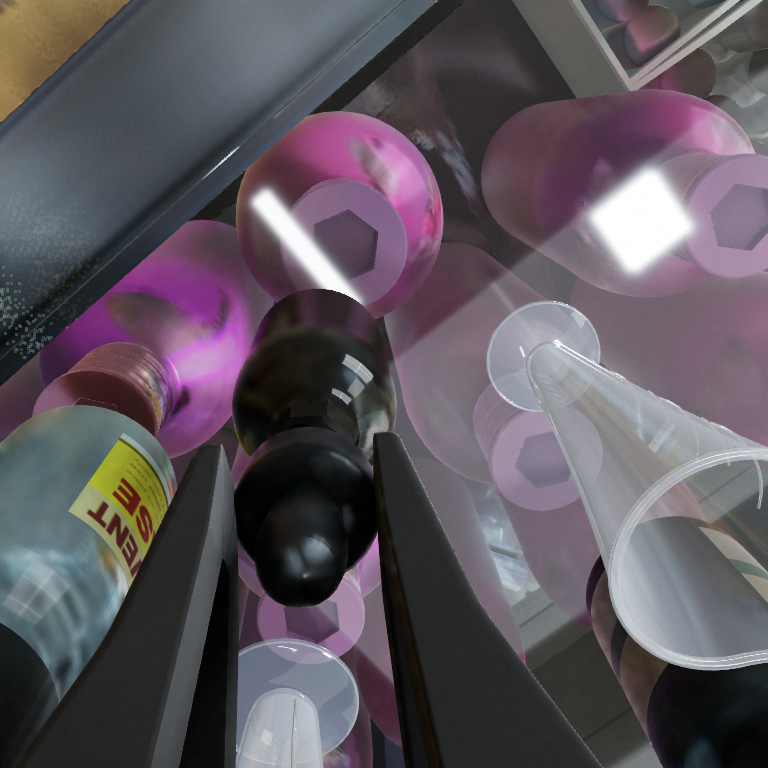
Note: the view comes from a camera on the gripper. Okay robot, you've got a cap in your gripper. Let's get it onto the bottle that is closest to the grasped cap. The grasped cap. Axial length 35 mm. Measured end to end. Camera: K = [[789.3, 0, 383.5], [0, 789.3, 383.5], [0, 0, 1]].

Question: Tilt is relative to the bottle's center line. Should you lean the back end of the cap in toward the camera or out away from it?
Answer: away
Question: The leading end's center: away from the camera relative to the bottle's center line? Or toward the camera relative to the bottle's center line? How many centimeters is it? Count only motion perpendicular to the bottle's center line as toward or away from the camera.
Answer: toward, 0.2 cm
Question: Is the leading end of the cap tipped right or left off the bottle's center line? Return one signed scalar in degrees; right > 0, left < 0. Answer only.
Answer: +1
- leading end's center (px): [308, 491]
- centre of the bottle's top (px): [311, 456]
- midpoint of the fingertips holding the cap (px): [301, 461]
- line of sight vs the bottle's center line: 23 degrees
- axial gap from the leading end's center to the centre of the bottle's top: 1.8 cm
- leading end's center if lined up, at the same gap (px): [307, 500]
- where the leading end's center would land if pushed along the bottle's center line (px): [312, 448]
